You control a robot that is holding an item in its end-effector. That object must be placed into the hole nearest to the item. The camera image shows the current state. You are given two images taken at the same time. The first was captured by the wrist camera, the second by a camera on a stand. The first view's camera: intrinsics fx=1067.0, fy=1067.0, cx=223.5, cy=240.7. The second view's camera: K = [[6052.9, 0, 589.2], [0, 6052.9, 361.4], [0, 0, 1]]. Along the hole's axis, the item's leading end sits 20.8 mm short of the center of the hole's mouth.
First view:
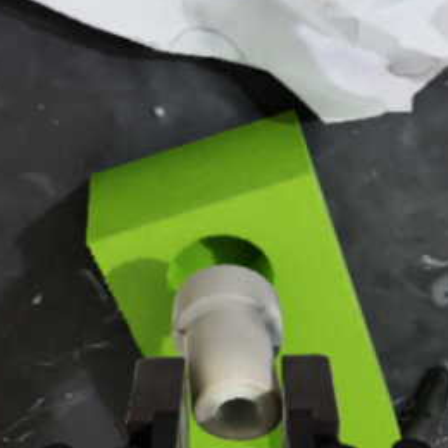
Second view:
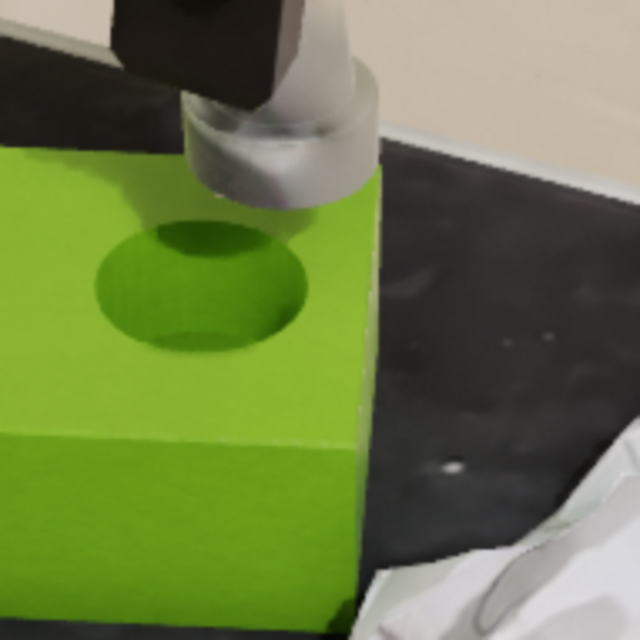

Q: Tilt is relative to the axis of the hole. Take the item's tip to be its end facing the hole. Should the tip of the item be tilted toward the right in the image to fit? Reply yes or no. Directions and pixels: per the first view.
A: no
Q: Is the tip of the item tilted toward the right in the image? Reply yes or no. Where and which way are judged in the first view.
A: yes
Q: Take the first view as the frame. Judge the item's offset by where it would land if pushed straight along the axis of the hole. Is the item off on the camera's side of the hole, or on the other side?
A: the camera's side
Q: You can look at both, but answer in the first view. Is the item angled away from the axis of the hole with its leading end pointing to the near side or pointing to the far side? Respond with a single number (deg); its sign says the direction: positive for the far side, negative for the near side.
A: -1
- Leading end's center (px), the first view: x=226, y=307
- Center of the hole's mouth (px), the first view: x=220, y=280
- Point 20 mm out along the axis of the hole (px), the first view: x=226, y=342
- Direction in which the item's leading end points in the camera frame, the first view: [0.01, -0.58, 0.81]
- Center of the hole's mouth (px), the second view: x=201, y=285
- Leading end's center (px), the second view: x=281, y=157
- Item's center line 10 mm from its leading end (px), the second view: x=283, y=78
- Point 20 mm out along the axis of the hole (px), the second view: x=200, y=141
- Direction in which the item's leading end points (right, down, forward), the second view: [-0.05, 0.80, 0.60]
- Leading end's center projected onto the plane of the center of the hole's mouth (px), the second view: x=281, y=306
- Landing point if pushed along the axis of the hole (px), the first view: x=220, y=243
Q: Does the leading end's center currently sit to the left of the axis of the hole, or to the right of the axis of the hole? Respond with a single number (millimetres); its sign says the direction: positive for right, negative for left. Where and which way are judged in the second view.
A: 8.6
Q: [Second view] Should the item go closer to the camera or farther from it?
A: Farther
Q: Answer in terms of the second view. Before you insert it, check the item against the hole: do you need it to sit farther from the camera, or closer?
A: Farther
